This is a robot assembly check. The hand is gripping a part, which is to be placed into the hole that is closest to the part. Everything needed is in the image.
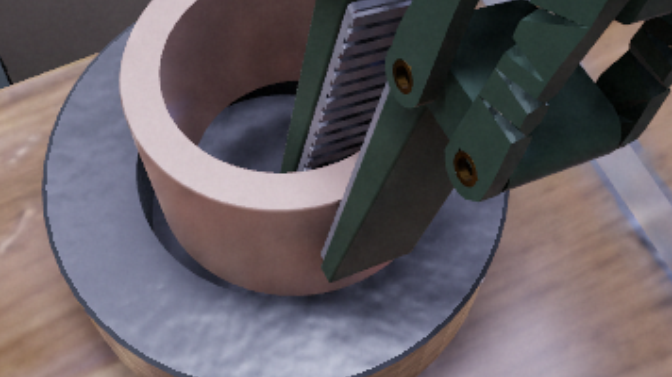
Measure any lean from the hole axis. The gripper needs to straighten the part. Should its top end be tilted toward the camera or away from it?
toward

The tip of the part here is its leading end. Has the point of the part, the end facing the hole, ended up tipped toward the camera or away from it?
Toward the camera

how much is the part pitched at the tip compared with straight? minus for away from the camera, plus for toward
+3°

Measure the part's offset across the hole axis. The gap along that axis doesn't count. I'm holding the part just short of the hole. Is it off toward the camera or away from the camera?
It's off toward the camera.

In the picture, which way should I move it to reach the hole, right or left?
left

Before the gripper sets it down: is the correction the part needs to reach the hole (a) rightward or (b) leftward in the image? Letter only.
b

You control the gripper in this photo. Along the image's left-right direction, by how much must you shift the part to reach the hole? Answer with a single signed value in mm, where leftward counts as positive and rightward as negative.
+5 mm

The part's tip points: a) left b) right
b

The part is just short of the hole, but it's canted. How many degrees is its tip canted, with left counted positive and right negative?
-2°
